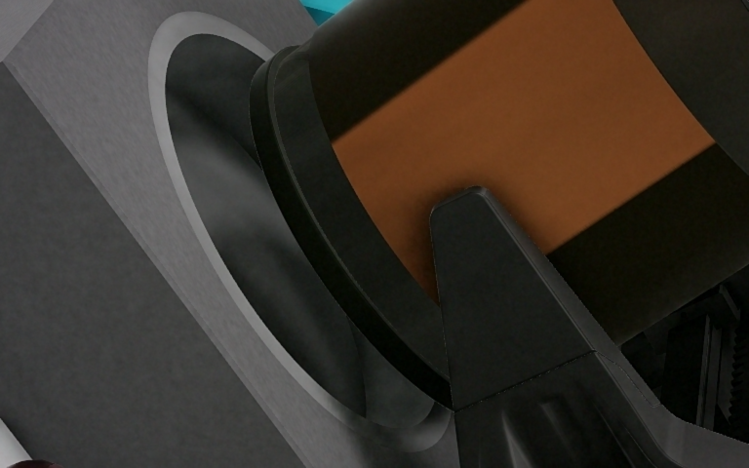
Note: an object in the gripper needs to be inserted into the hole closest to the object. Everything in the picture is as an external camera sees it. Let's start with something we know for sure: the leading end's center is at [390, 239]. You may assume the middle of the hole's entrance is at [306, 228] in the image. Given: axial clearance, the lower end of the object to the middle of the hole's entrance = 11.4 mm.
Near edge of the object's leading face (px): [321, 282]
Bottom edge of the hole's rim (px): [422, 420]
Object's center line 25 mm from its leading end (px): [491, 168]
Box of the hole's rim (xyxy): [166, 34, 438, 428]
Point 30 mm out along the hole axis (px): [433, 151]
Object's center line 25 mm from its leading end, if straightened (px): [496, 175]
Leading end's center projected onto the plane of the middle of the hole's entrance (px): [343, 267]
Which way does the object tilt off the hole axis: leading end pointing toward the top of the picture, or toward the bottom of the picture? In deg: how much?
4° down
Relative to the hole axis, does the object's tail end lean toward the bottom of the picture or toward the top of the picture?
Up
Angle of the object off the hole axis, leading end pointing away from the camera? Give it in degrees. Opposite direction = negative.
0
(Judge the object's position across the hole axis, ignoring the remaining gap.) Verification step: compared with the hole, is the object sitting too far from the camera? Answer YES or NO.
YES
